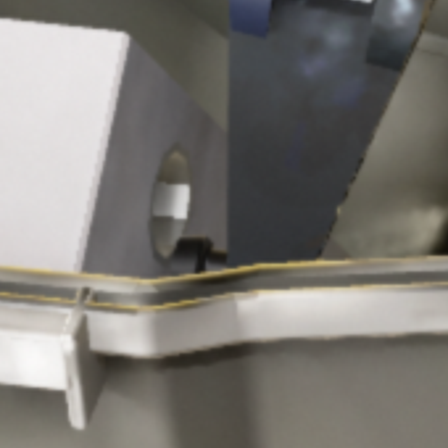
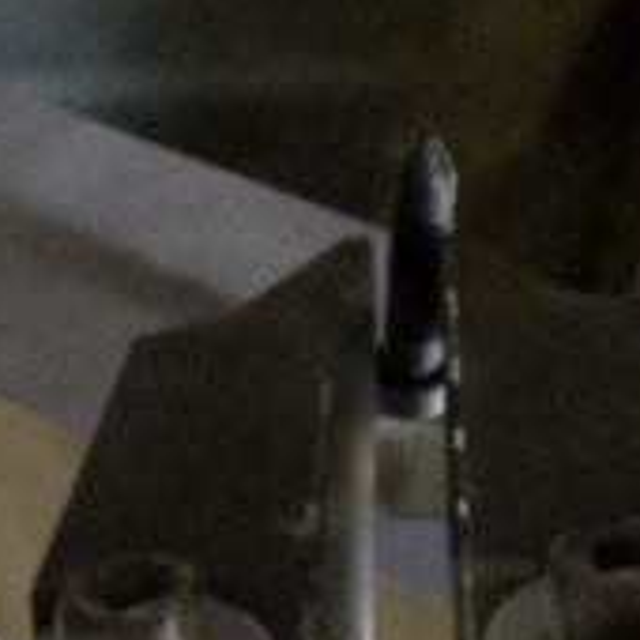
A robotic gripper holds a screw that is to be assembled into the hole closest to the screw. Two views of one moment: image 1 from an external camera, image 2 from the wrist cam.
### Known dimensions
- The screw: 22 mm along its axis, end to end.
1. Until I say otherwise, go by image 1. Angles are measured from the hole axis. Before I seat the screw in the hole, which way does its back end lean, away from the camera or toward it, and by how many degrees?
Away from the camera, by 5 degrees.
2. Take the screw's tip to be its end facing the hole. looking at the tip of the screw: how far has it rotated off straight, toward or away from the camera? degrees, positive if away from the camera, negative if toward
-5°
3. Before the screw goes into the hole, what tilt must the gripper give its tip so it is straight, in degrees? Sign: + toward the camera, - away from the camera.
-5°
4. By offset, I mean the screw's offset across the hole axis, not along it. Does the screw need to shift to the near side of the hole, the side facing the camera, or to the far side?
near
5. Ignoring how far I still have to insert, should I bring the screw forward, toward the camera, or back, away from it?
I should bring it forward.
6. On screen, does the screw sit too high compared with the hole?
No
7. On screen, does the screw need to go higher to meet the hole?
Yes
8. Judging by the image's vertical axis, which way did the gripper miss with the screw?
Down
